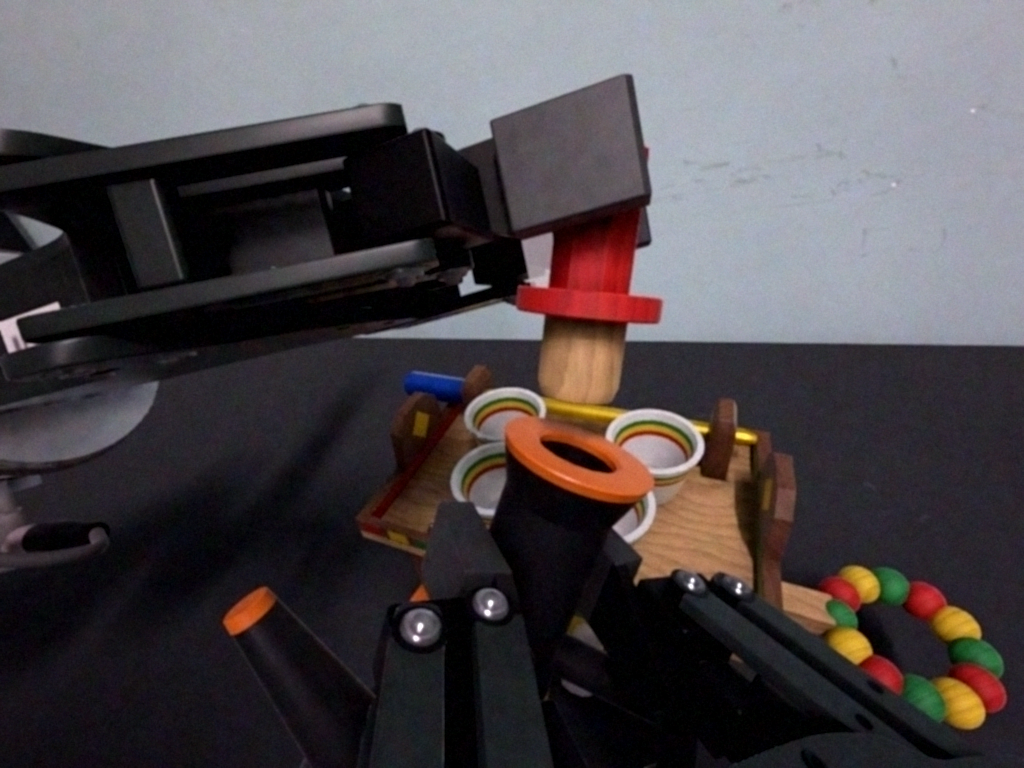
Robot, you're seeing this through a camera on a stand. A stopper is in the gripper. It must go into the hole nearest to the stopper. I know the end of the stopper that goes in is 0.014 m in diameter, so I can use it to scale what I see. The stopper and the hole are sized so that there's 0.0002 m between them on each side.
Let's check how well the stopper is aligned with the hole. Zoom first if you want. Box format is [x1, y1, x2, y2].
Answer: [410, 220, 760, 570]
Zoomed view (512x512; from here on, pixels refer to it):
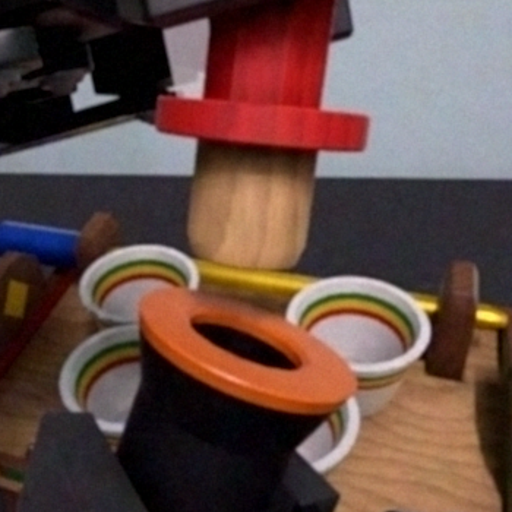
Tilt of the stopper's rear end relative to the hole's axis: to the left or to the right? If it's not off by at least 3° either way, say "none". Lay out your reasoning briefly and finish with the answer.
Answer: Leading end at [243, 257]
20 mm back along its center line: [264, 87]
If it were straight, that would be at [304, 95]
The difference has a component of 40.6 px to the left
At about 8.87 px/mm, that's 40.6 / 8.87 = 4.6 mm
Its rear end leans asin(4.6 / 20) = 13° that way, so its leading end points to the right
Answer: left
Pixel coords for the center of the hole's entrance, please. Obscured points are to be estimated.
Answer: [247, 336]
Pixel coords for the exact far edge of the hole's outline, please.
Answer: [252, 318]
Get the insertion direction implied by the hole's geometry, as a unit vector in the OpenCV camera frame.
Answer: [-0.31, 0.92, 0.24]
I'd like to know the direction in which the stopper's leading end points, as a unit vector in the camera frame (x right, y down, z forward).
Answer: [-0.09, 0.97, 0.21]
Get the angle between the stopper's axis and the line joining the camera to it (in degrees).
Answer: 77°
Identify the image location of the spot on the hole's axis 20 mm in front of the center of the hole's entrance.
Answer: [307, 182]
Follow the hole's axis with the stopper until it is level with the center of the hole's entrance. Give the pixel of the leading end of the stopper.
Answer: [217, 323]
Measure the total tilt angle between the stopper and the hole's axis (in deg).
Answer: 13°
